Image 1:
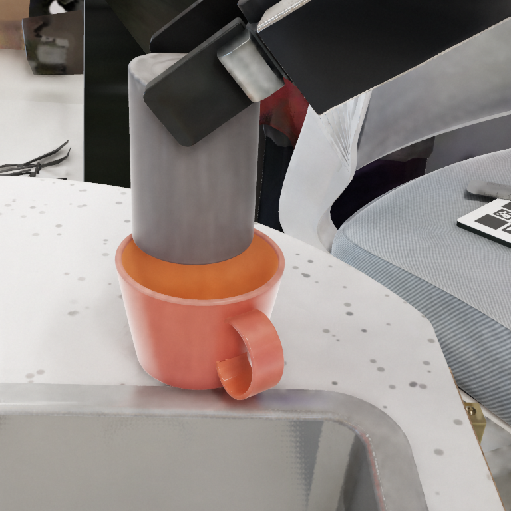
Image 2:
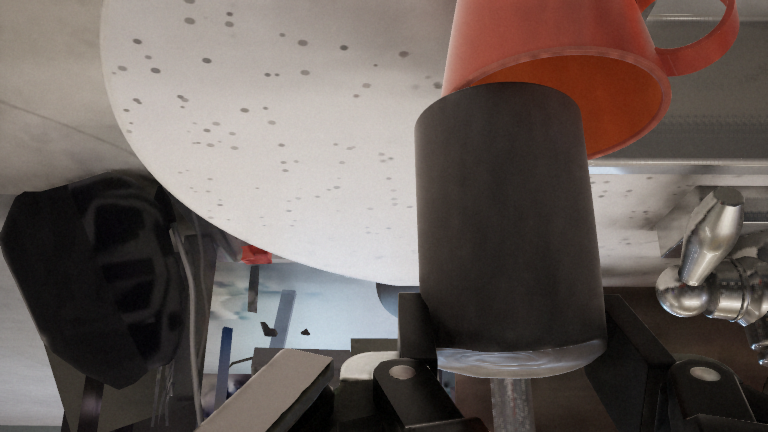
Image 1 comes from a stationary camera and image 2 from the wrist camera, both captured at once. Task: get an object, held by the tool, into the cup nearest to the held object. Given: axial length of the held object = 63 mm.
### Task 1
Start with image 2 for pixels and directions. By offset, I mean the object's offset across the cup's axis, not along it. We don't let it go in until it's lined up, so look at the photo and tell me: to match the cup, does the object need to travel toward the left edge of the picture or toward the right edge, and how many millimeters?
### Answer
Toward the right edge, 14.1 mm
